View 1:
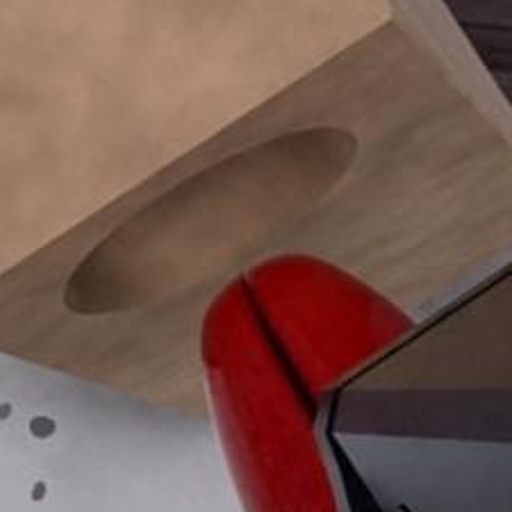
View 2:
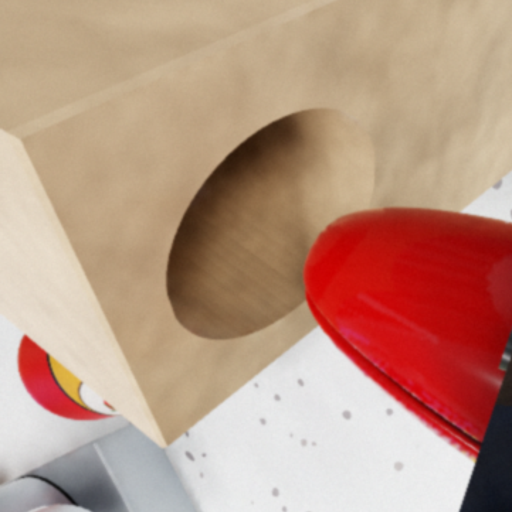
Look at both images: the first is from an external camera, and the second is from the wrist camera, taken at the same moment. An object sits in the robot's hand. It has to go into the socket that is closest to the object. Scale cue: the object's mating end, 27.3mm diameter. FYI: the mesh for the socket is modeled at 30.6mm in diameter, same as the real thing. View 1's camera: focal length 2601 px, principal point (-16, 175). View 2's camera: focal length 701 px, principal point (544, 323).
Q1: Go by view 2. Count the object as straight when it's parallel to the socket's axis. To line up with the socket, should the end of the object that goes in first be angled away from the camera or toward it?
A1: away
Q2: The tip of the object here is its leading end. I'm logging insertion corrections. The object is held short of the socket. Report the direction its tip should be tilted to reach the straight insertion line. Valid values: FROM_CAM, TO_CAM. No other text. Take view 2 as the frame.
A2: FROM_CAM
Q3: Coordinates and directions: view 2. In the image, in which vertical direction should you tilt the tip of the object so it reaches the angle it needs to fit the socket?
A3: Up
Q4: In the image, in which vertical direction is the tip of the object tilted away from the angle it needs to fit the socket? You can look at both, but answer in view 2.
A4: Down
